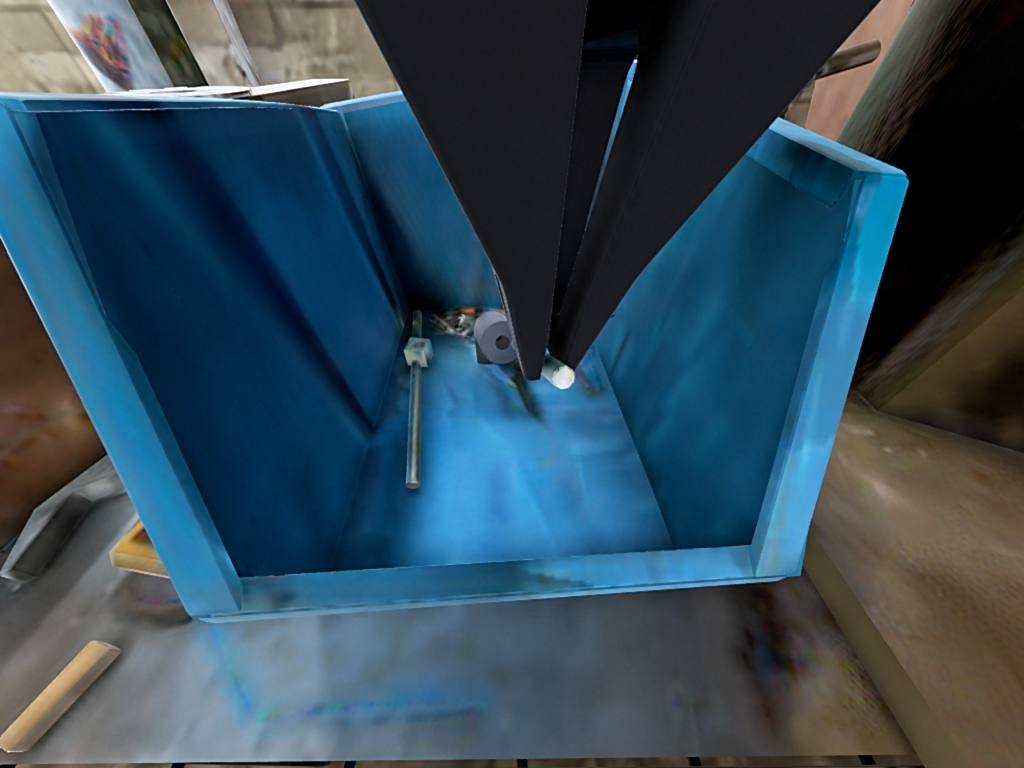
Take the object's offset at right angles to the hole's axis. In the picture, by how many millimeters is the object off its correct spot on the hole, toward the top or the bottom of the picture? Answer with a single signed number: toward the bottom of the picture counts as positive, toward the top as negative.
-5.6 mm
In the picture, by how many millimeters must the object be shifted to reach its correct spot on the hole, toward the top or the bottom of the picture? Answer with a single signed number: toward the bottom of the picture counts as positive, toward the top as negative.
+5.6 mm
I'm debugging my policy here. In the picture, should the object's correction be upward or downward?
Downward
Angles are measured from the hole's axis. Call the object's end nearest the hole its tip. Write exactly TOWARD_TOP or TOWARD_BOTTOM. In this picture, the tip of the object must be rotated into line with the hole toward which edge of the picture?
TOWARD_TOP
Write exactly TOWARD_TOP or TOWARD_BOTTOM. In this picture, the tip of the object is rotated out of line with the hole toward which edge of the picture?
TOWARD_BOTTOM
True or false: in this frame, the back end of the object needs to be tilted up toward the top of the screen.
False
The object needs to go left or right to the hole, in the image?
Left
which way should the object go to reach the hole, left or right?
left
